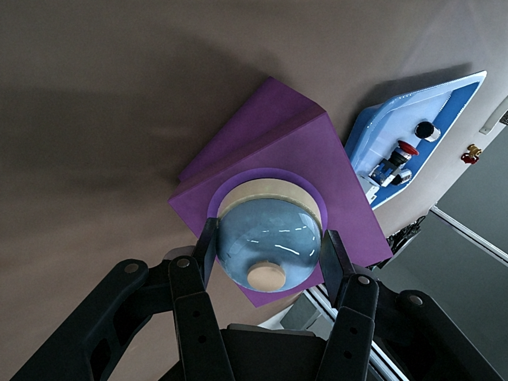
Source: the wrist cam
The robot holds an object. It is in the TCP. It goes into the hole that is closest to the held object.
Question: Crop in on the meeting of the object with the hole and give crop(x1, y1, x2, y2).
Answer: crop(170, 80, 380, 290)
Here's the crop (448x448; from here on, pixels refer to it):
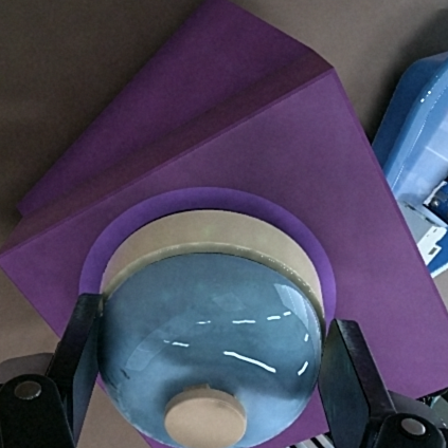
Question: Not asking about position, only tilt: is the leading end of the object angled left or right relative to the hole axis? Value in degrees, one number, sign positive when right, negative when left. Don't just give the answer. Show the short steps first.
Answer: Leading end at [209, 303]
30 mm back along its center line: [206, 377]
If it were straight, that would be at [210, 367]
The difference has a component of 3.4 px left
At about 3.88 px/mm, that's 3.4 / 3.88 = 0.9 mm
Its rear end leans asin(0.9 / 30) = 2° that way, so its leading end points right
=> +2
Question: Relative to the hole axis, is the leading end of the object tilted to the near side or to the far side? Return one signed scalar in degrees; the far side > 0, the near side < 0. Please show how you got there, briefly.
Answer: If it were straight, the object would be seen about 34° from end-on
It's seen about 40° from end-on
Its rear end leans 40 - 34 = 6° to the far side, so its leading end points to the near side
=> -6
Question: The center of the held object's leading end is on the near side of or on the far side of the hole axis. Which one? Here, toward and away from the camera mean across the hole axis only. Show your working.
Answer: Leading end at [209, 303], hole at [205, 306]
Gap along the axis ≈ 4.9 mm
Pushed straight in, it lands at [209, 294]
Its miss has a component of 11.7 px to the near side
Scale that way ≈ 2.67 px/mm
Offset = 11.7 / 2.67 = 4.4 mm
=> near side
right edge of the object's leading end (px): [320, 305]
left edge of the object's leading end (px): [102, 300]
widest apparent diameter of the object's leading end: 219 px
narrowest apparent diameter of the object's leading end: 168 px
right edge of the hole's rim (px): [314, 306]
